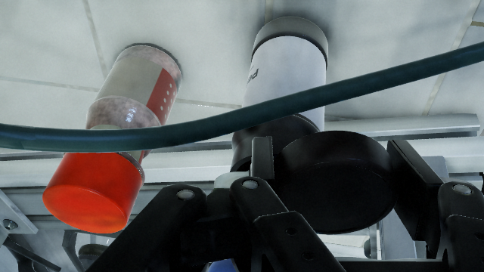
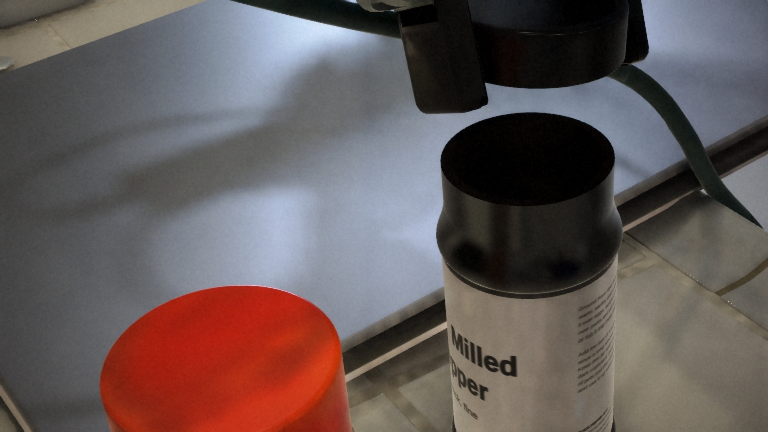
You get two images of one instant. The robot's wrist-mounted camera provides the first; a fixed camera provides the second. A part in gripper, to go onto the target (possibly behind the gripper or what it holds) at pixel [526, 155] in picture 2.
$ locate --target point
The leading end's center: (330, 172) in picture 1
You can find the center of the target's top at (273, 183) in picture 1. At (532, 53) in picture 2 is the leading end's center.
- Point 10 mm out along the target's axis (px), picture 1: (271, 202)
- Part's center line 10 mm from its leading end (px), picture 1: (332, 193)
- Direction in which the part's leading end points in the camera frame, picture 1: [0.05, -0.70, 0.71]
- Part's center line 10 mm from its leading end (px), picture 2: (534, 14)
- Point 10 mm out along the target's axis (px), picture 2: (526, 118)
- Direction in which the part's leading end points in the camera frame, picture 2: [0.02, 0.87, 0.50]
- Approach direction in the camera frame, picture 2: [0.08, 0.82, 0.57]
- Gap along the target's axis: 9.6 mm
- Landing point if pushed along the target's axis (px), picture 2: (533, 87)
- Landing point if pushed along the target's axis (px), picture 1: (330, 153)

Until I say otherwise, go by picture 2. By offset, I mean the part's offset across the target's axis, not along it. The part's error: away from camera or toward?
Away from the camera.

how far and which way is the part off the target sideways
1.7 mm right

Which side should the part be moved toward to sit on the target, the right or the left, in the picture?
left

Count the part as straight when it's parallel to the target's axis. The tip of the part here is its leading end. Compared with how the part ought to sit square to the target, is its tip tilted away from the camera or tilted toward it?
Toward it

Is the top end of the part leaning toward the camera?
No

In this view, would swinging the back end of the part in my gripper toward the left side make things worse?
No

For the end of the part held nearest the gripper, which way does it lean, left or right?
right

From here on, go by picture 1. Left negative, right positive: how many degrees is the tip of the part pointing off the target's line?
-5.7°

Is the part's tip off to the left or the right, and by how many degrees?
The left, 5.7°
